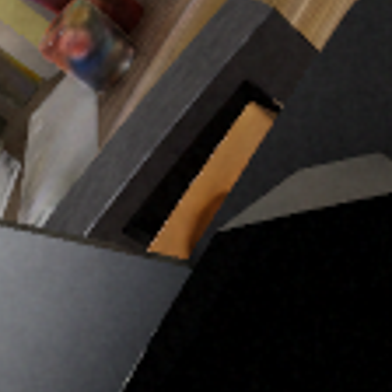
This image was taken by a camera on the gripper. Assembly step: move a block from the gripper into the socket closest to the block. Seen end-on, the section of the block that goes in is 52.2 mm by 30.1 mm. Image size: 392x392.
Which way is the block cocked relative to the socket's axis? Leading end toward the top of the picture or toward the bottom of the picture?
up
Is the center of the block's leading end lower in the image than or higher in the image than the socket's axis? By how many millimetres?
3 mm higher
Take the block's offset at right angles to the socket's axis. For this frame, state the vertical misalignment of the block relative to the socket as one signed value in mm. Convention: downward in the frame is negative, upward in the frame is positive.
+3 mm
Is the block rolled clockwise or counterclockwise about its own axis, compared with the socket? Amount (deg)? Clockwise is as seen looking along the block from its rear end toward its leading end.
7.6° counterclockwise
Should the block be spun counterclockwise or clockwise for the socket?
Clockwise
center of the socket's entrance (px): (229, 186)
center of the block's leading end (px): (240, 199)
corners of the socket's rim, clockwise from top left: (251, 71), (333, 145), (209, 293), (120, 231)
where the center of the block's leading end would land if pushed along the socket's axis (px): (218, 178)
